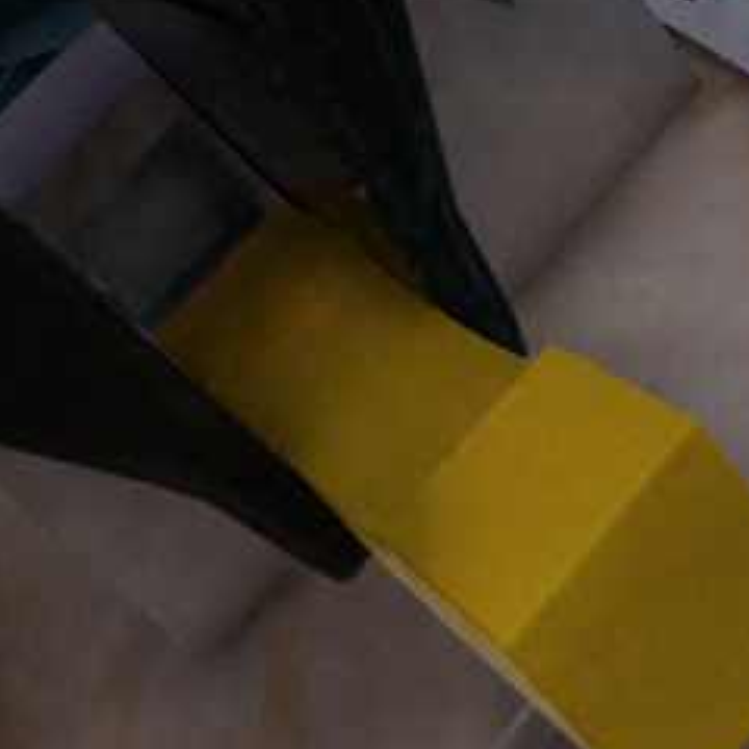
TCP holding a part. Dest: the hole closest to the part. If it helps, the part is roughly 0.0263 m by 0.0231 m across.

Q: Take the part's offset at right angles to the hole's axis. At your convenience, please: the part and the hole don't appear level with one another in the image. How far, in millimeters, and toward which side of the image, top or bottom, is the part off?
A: Toward the bottom, 6.0 mm
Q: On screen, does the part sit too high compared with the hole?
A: No
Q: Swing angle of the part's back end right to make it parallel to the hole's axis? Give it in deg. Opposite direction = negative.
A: 1
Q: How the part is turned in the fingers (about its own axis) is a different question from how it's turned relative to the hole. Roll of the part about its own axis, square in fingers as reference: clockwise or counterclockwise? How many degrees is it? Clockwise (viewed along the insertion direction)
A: 1° clockwise
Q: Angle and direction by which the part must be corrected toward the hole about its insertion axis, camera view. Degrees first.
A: 2° counterclockwise
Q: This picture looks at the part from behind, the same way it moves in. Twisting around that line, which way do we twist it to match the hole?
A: Counterclockwise.
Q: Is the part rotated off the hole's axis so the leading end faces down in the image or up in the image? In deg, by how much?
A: 1° down
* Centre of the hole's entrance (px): (192, 240)
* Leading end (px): (277, 333)
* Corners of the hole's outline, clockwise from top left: (191, 102), (316, 239), (192, 374), (57, 240)
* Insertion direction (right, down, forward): [-0.41, -0.13, 0.90]
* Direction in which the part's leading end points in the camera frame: [-0.39, -0.11, 0.91]
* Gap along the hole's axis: 0.0240 m
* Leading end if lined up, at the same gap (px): (263, 290)
